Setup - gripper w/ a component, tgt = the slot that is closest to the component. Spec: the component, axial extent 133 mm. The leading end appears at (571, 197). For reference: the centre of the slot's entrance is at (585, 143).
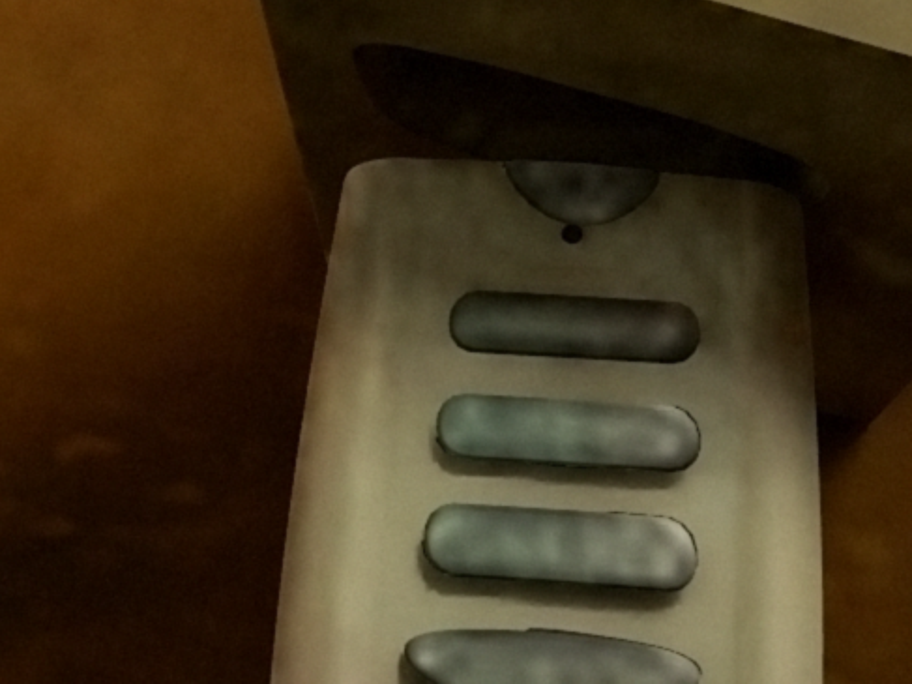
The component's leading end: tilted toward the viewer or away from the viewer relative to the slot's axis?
away
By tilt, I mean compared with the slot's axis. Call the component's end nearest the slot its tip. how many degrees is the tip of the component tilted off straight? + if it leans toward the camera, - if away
-2°
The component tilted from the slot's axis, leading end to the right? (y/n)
no
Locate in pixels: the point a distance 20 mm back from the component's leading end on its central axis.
(562, 375)
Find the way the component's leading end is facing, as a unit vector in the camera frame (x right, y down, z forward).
[0.04, -0.90, 0.43]
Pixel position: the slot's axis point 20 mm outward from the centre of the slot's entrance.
(533, 309)
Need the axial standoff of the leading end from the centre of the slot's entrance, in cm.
0.65
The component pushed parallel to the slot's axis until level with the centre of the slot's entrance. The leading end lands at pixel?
(587, 144)
